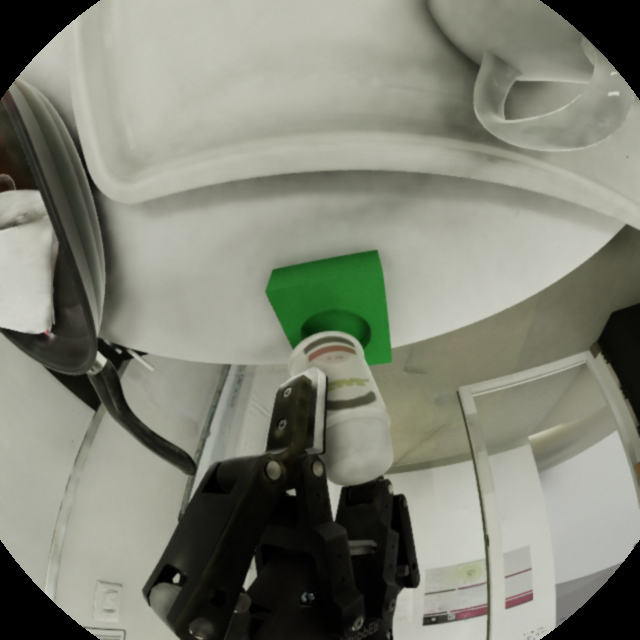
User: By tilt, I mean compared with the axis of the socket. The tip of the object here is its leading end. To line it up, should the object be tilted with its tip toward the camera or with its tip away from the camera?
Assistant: Tilt it 10° with its tip toward the camera.

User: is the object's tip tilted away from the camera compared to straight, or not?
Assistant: yes

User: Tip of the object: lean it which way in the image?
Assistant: Right

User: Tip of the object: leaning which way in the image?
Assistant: Left

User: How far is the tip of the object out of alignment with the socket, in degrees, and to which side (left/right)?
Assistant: 14 degrees, left

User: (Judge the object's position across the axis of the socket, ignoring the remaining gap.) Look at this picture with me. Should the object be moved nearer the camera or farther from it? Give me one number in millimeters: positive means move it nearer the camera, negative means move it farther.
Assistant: -4.4 mm

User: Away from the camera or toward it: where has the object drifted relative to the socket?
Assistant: Toward it

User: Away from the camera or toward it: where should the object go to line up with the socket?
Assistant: Away from it

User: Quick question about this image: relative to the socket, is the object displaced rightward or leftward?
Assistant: It's displaced leftward.
